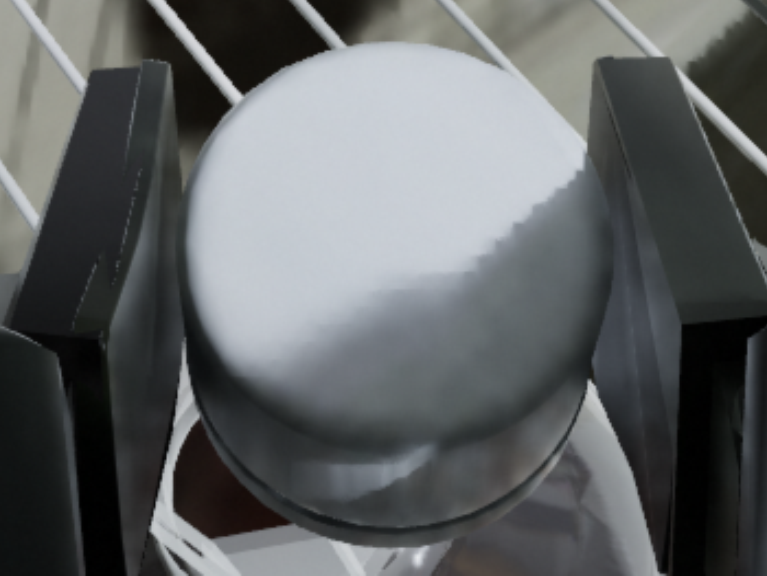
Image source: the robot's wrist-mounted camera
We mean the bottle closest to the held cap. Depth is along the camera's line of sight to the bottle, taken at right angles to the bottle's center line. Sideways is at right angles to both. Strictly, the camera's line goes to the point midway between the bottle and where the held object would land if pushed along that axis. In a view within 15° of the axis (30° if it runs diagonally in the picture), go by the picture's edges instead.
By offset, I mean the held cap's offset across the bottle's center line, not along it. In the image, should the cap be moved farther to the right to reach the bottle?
No
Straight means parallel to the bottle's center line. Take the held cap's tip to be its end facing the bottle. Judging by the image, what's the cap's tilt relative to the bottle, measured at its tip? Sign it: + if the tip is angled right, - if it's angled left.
-7°
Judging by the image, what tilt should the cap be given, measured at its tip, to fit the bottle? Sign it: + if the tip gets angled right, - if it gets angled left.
7°
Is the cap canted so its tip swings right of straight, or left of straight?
Left
